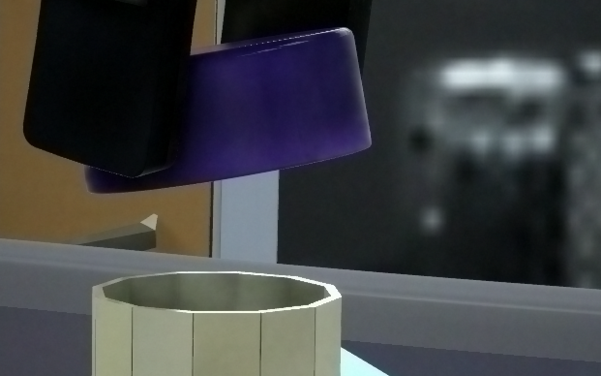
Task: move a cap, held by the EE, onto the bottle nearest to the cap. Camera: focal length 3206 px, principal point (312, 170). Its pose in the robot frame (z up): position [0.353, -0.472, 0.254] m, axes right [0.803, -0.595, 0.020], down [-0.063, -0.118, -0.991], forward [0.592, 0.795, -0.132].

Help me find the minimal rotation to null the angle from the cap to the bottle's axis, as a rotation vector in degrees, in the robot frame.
[9, 6, 0]
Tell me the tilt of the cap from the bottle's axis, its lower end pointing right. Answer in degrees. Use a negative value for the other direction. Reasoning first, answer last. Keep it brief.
Lower end at (230, 170)
10 mm back along its center line: (219, 101)
If it were straight, that would be at (232, 100)
The difference has a component of 12.9 px left
At about 6.97 px/mm, that's 12.9 / 6.97 = 1.9 mm
Its top leans asin(1.9 / 10) = 11° that way, so its lower end points right
Final answer: 11
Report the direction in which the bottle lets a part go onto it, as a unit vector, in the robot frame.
[0.00, 0.00, -1.00]
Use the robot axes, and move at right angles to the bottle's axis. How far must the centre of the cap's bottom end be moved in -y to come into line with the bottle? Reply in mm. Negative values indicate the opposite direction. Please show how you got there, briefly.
Move right ≈ -1.9 mm, along [0.82, -0.57, 0.00]
Move away from the camera ≈ 0.6 mm, along [0.57, 0.82, 0.00]
y: -1.9 × -0.57 + 0.6 × 0.82 = 1.6 mm
Final answer: -1.6
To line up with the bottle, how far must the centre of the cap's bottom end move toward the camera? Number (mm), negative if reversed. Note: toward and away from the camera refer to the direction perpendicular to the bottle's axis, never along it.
-0.6
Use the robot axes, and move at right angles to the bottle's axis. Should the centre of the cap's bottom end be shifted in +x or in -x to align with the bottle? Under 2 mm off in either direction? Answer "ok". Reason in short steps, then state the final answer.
Move right ≈ -1.9 mm, along [0.82, -0.57, 0.00]
Move away from the camera ≈ 0.6 mm, along [0.57, 0.82, 0.00]
x: -1.9 × 0.82 + 0.6 × 0.57 = -1.2 mm
Final answer: ok
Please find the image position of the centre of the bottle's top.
(215, 290)
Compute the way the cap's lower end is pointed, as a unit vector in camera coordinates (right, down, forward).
[0.17, 0.98, 0.06]
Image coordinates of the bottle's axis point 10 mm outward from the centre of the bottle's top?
(216, 222)
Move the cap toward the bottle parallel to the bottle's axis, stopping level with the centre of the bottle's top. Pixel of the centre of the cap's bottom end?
(228, 291)
